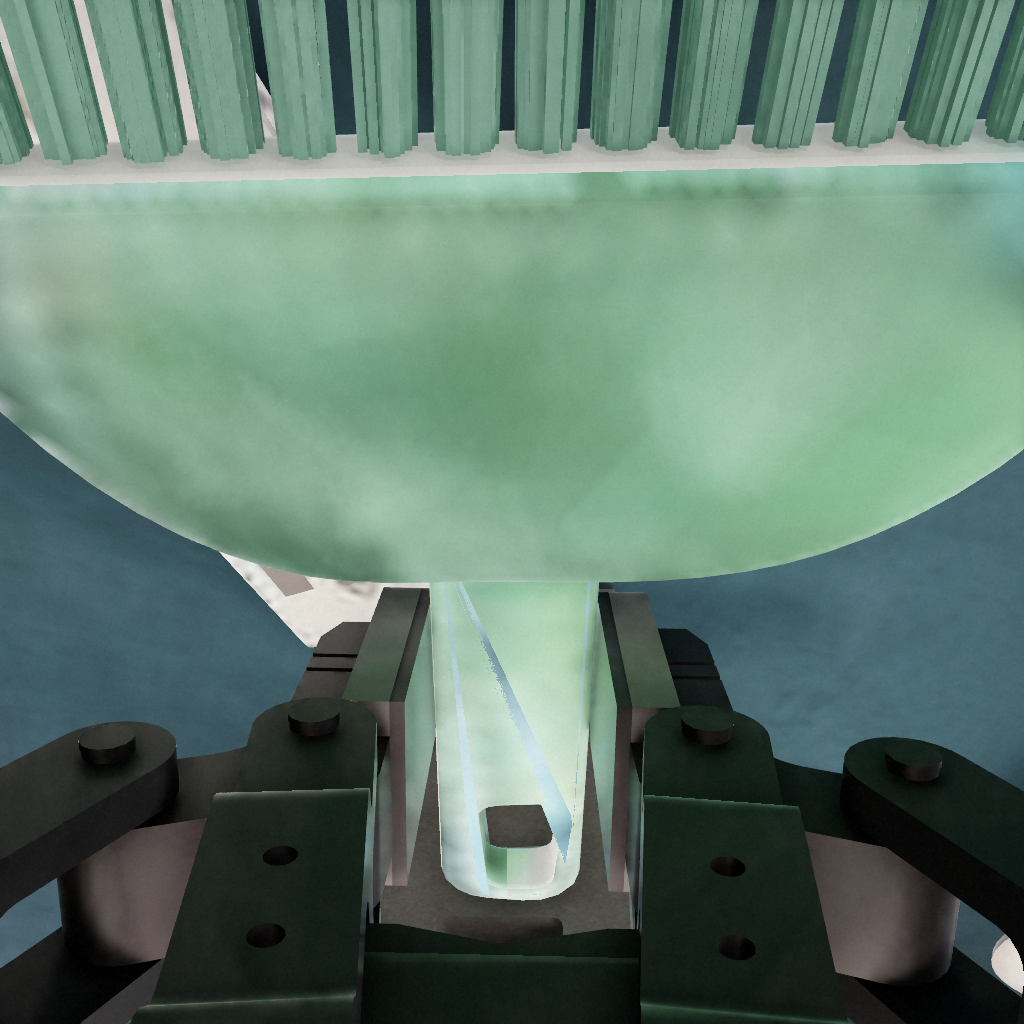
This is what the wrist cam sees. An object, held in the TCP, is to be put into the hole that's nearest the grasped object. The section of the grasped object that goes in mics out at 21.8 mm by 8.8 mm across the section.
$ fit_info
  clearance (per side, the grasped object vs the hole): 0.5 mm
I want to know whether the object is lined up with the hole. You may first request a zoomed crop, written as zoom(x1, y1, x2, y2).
zoom(220, 450, 750, 980)
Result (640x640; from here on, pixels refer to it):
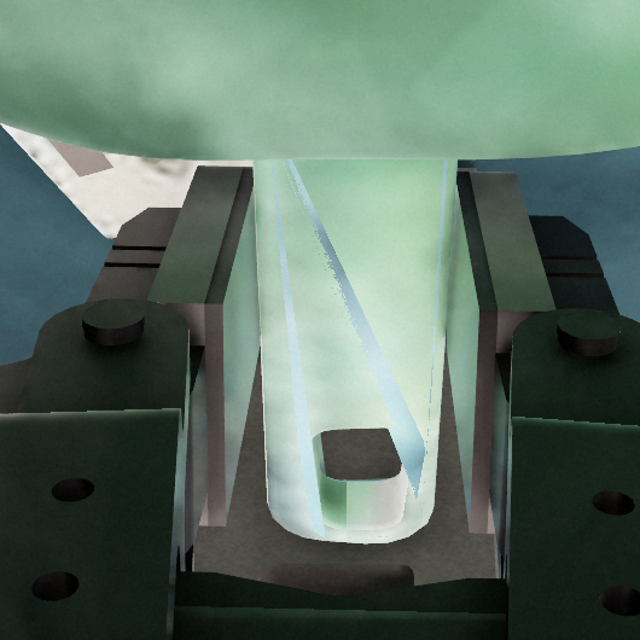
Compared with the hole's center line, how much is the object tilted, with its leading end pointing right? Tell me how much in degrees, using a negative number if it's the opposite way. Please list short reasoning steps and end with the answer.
Leading end at (353, 518)
50 mm back along its center line: (357, 278)
If it were straight, that would be at (343, 297)
The difference has a component of 15.1 px right
At about 8.91 px/mm, that's 15.1 / 8.91 = 1.7 mm
Its back end leans asin(1.7 / 50) = 2° that way, so its leading end points left
Final answer: -2
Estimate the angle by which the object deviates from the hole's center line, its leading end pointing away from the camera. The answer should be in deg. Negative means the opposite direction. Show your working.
Leading end at (353, 518)
50 mm back along its center line: (357, 278)
If it were straight, that would be at (343, 297)
The difference has a component of 18.7 px farther from the camera
At about 7.2 px/mm, that's 18.7 / 7.2 = 2.6 mm
Its back end leans asin(2.6 / 50) = 3° that way, so its leading end points closer to the camera
Final answer: -3
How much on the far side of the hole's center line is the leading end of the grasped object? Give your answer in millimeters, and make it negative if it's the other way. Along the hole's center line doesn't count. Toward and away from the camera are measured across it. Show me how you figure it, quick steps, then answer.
Leading end at (353, 518), hole at (335, 595)
Gap along the axis ≈ 19.9 mm
Pushed straight in, it lands at (356, 585)
Its miss has a component of 9.0 px farther from the camera
Scale that way ≈ 6.59 px/mm
Offset = 9.0 / 6.59 = 1.4 mm
Final answer: 1.4
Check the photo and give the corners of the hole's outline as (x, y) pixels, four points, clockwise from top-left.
(259, 563), (413, 564), (414, 629), (255, 627)
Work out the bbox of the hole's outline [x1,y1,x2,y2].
[255, 563, 414, 629]
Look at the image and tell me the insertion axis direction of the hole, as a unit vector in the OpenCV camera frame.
[0.02, 0.71, 0.70]
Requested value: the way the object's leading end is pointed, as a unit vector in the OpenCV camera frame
[-0.01, 0.75, 0.66]
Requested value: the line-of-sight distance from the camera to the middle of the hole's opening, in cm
21.9 cm
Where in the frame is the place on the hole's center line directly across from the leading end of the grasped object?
(331, 529)
